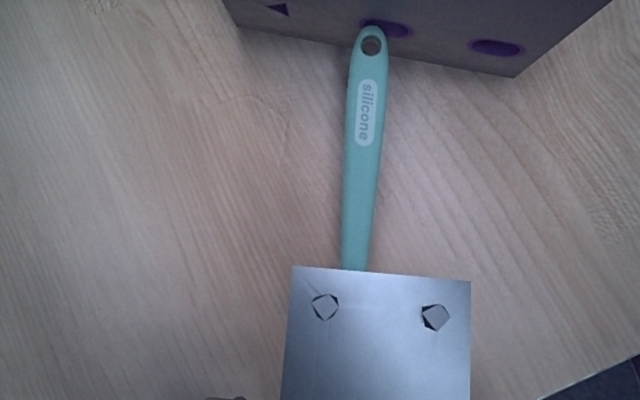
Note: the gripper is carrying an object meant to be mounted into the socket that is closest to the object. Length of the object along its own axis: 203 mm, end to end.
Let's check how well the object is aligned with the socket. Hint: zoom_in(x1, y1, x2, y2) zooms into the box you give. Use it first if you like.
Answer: zoom_in(280, 0, 480, 200)
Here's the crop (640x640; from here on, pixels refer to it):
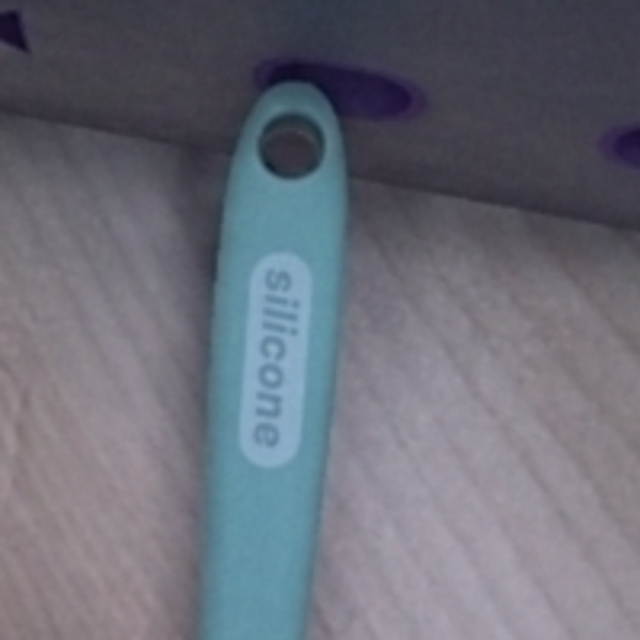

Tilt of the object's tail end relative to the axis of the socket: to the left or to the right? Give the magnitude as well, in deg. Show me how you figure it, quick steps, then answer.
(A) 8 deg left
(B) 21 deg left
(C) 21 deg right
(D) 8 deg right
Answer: Leading end at (295, 85)
50 mm back along its center line: (262, 517)
If it were straight, that would be at (204, 506)
The difference has a component of 58.4 px to the right
At about 8.63 px/mm, that's 58.4 / 8.63 = 6.8 mm
Its tail end leans asin(6.8 / 50) = 8° that way, so its leading end points to the left
=> D

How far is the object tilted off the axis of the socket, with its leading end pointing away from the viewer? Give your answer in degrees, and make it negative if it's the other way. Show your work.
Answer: If it were straight, the object would be seen about 63° from end-on
It's seen about 68° from end-on
Its tail end leans 68 - 63 = 5° away from the viewer, so its leading end points toward the viewer
=> -5

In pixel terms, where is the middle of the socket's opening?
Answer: (339, 90)

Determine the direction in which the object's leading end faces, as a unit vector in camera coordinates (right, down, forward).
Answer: [0.07, -1.00, -0.04]

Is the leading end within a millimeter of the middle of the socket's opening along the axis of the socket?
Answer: Yes

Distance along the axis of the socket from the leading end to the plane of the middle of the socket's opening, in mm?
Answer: 0.4 mm
